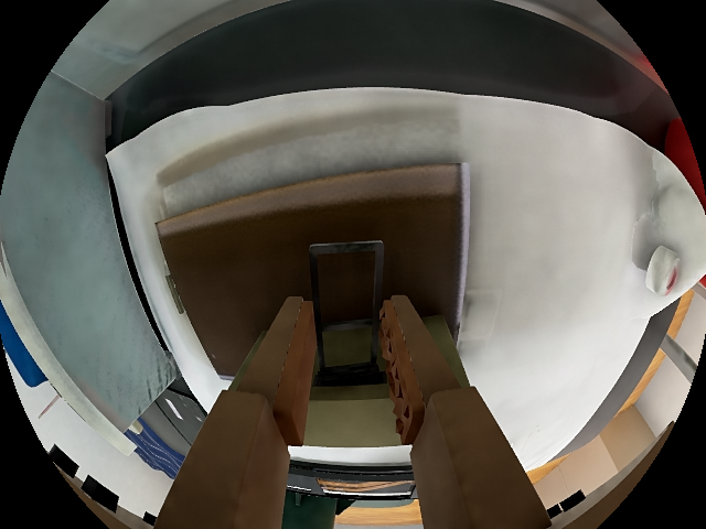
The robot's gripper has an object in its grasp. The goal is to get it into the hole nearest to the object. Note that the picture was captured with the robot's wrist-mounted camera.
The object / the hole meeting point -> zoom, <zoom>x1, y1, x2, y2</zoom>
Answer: <zoom>190, 210, 410, 430</zoom>
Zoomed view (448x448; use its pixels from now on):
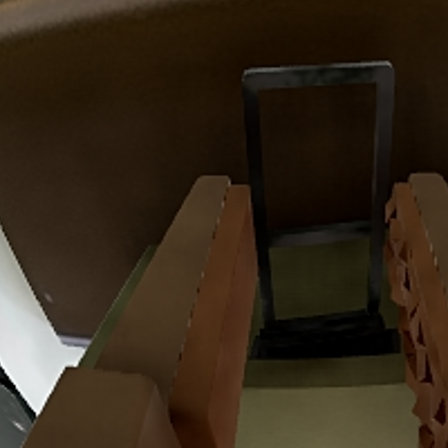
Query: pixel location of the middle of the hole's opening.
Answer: (324, 345)
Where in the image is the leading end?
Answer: (322, 335)
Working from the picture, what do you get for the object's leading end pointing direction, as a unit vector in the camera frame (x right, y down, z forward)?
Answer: [0.00, 0.92, 0.39]
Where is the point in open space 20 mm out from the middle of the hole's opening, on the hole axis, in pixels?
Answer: (298, 247)
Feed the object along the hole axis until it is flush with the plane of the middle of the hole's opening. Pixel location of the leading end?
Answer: (325, 345)
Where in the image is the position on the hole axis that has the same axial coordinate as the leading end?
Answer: (321, 335)
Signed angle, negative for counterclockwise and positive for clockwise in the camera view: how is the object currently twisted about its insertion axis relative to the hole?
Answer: -15°
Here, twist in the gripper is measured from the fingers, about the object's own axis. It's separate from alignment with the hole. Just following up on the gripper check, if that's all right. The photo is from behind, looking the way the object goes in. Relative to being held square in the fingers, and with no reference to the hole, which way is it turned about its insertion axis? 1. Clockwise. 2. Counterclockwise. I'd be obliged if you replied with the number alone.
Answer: 2
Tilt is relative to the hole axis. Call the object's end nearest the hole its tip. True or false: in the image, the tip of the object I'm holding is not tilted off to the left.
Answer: False
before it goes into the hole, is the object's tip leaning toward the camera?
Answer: no
